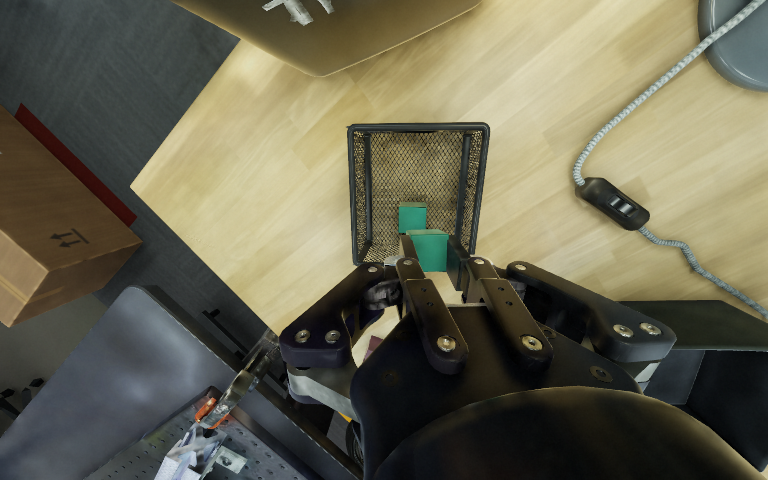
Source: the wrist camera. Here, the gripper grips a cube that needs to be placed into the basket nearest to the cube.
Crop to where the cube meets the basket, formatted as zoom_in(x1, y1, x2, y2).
zoom_in(250, 10, 610, 370)
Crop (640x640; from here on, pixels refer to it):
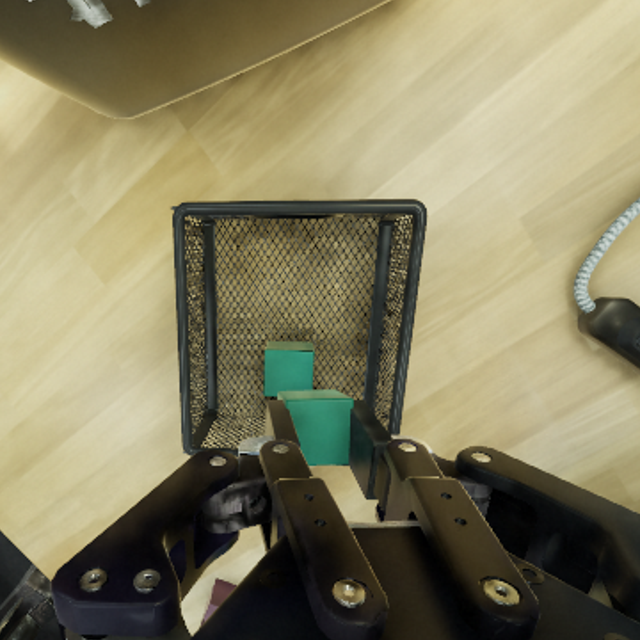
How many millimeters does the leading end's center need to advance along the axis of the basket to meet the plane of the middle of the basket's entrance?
Hard to tell from nearly end-on: roughly 7 to 28 mm. A look from the side would help.
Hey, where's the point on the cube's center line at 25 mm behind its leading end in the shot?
(318, 433)
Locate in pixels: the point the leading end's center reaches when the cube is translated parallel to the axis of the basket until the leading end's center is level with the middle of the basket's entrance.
(305, 411)
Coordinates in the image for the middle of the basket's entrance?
(289, 344)
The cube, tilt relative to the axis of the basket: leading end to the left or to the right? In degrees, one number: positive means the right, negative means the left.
-9
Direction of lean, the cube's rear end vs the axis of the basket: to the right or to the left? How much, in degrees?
right, 9 degrees
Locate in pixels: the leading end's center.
(306, 419)
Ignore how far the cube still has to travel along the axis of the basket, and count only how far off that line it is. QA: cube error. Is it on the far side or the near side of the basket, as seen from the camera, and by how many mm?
Far side, 31 mm
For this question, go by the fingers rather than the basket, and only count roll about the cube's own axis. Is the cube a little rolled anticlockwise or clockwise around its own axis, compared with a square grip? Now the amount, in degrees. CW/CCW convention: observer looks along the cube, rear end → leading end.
0 degrees
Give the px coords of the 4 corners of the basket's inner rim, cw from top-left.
(181, 214), (416, 210), (386, 459), (190, 449)
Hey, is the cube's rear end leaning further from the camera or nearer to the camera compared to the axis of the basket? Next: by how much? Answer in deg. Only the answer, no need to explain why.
nearer, 9 degrees
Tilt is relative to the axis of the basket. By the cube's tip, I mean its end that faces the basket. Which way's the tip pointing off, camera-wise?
Away from the camera.
